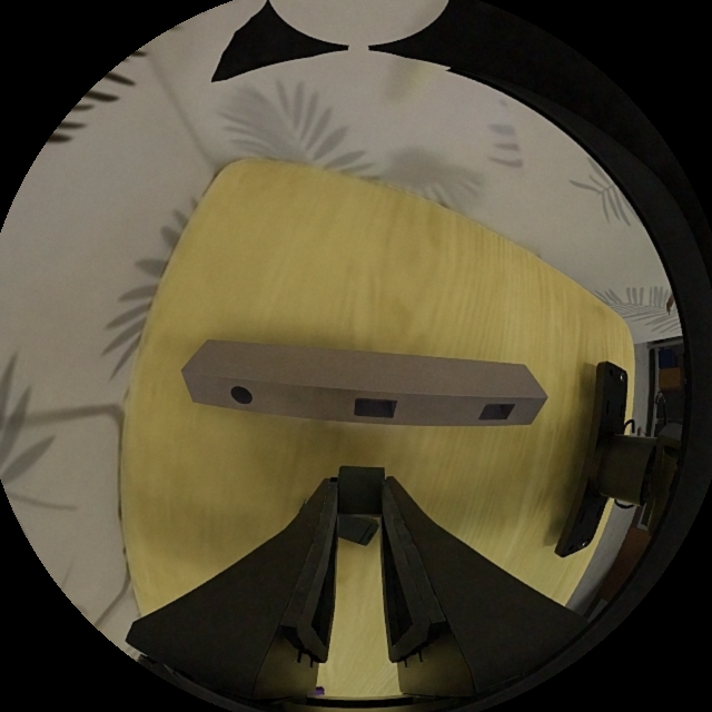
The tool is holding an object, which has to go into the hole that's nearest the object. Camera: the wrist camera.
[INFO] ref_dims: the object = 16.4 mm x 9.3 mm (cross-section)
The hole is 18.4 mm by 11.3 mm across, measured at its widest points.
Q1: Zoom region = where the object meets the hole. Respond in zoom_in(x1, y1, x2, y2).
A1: zoom_in(270, 370, 460, 560)
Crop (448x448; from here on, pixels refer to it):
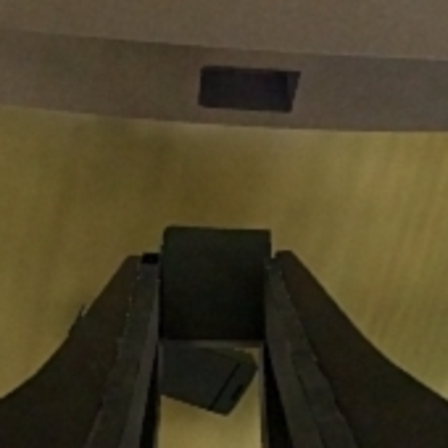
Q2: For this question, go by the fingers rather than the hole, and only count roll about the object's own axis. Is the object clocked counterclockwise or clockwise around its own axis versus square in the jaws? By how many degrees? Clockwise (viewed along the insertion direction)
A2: clockwise, 9°
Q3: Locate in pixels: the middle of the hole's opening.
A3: [248, 89]
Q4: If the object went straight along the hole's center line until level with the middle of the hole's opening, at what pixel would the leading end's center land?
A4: [215, 94]
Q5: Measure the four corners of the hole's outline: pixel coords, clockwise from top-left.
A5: [201, 64], [301, 71], [290, 112], [197, 107]
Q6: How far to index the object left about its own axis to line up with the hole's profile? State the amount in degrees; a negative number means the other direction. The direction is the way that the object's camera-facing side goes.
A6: 5
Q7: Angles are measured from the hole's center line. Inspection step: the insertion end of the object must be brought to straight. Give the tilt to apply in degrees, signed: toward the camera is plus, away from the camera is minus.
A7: -14°
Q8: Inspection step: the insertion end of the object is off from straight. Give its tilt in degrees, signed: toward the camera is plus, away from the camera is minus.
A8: 14°
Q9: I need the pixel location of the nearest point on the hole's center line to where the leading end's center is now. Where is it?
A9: [252, 231]
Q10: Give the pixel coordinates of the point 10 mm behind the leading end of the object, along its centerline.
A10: [212, 296]
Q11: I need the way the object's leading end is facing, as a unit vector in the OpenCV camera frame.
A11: [0.01, -0.74, 0.68]
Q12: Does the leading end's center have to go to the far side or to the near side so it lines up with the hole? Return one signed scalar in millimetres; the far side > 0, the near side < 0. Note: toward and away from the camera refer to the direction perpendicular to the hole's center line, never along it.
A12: -1.1
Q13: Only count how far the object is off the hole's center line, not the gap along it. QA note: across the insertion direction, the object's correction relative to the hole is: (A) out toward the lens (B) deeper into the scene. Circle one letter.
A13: A
